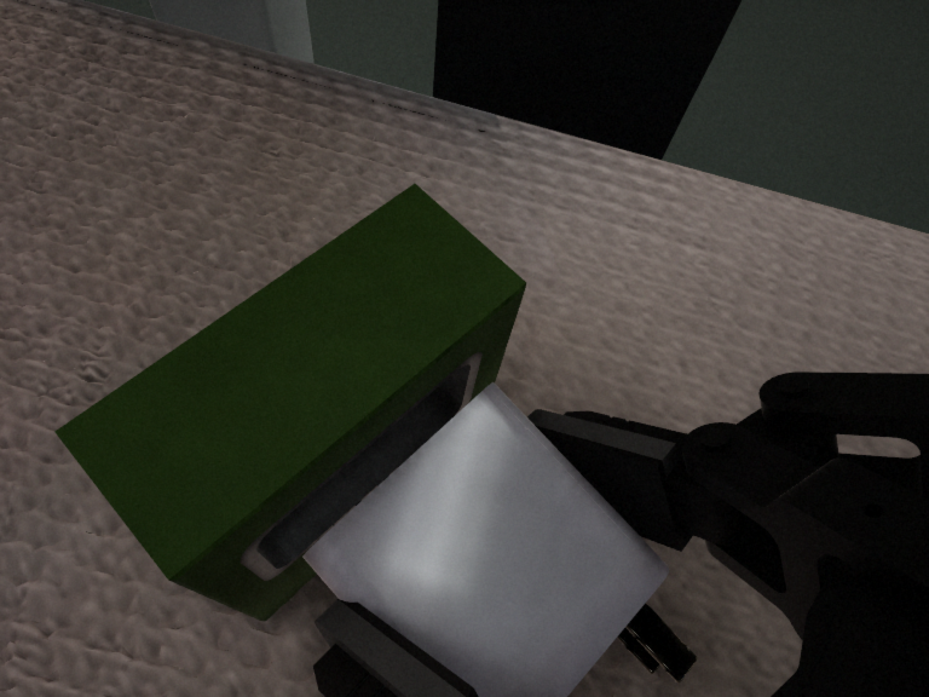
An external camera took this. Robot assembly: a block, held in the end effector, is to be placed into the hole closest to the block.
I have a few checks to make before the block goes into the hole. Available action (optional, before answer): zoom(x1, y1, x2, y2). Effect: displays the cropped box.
zoom(160, 177, 680, 697)
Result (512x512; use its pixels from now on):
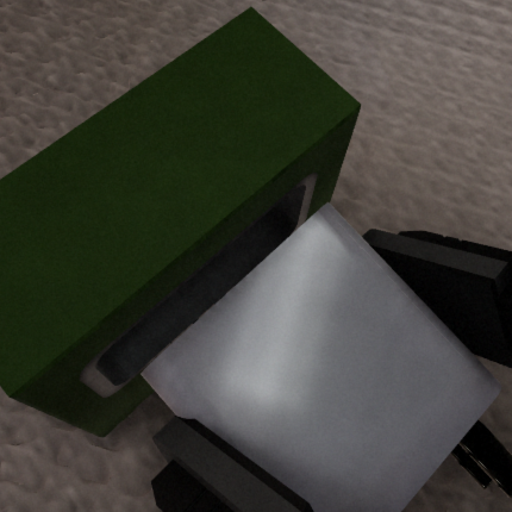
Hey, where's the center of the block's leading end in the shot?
[236, 289]
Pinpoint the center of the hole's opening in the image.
[210, 286]
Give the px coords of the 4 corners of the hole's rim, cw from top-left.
[90, 363], [308, 177], [295, 231], [118, 389]
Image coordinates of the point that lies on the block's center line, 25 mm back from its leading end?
[319, 380]
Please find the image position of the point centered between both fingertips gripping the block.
[298, 360]
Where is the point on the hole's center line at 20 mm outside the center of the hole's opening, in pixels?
[276, 357]
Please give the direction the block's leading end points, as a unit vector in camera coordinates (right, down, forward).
[-0.68, -0.72, 0.12]
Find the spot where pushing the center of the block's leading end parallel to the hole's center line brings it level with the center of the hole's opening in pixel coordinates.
[223, 275]
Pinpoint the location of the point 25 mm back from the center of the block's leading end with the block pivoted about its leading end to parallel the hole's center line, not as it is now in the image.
[321, 379]
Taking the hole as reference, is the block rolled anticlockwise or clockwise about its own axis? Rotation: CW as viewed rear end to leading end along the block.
Anticlockwise
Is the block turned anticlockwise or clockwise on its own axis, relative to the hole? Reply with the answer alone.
Anticlockwise
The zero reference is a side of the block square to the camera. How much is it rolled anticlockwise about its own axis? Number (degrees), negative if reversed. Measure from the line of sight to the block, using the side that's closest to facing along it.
-8.6
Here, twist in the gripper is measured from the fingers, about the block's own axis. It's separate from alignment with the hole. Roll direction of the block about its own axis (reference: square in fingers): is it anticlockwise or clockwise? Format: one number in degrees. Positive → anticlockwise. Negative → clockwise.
11.3
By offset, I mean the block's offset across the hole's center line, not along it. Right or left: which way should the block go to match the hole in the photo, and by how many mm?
Left, 3.4 mm
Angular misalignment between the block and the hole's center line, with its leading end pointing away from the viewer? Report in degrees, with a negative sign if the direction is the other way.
-8.4
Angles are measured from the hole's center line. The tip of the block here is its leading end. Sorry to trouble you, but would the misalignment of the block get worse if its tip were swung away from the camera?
No
